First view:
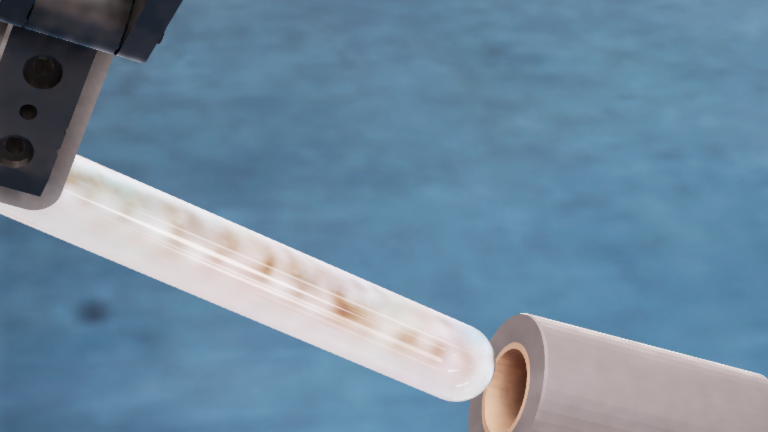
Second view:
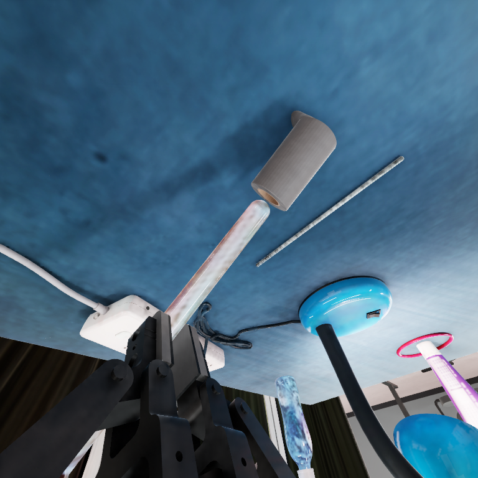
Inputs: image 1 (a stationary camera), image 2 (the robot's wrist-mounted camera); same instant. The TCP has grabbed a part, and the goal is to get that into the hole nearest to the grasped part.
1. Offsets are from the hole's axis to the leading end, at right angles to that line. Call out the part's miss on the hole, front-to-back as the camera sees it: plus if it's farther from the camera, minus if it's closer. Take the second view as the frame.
-2.2 mm
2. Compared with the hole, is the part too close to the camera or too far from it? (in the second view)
Too close
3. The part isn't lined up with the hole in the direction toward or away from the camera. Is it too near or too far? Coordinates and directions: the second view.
Too near
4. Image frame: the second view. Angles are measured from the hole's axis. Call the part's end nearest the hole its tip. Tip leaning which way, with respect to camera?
Away from the camera.
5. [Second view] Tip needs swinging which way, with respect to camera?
Toward the camera.
